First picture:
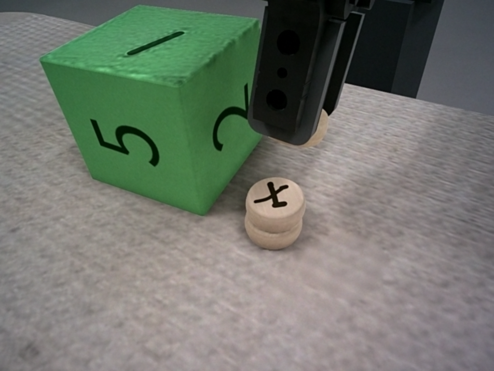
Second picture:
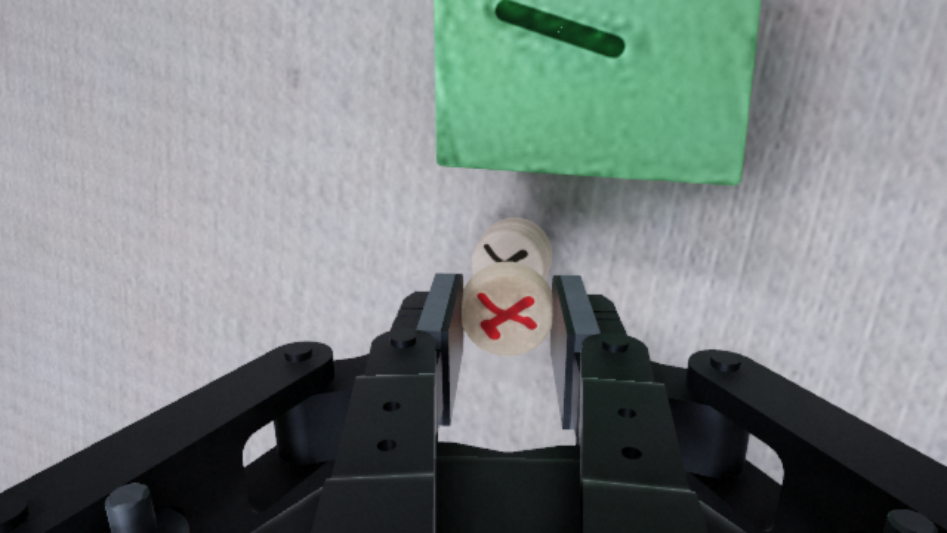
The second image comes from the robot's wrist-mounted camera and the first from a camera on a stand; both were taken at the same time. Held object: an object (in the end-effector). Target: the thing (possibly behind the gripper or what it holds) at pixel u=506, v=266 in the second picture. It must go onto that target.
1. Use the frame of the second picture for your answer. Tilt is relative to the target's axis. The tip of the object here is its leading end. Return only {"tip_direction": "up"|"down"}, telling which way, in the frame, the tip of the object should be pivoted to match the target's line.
{"tip_direction": "down"}
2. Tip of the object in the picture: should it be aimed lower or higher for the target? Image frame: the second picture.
lower
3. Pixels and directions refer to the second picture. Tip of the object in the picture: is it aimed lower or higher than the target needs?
higher
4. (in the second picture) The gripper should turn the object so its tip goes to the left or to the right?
So the tip goes to the right.
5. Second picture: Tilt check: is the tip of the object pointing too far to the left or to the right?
left
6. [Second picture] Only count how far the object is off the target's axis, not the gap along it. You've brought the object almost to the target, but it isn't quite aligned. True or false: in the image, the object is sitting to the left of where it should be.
False
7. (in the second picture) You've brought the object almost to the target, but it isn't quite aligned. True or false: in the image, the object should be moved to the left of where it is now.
True
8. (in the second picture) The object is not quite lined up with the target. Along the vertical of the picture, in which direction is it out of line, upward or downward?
Downward
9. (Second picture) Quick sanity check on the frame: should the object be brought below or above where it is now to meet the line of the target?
Above
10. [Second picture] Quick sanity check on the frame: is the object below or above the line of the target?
Below
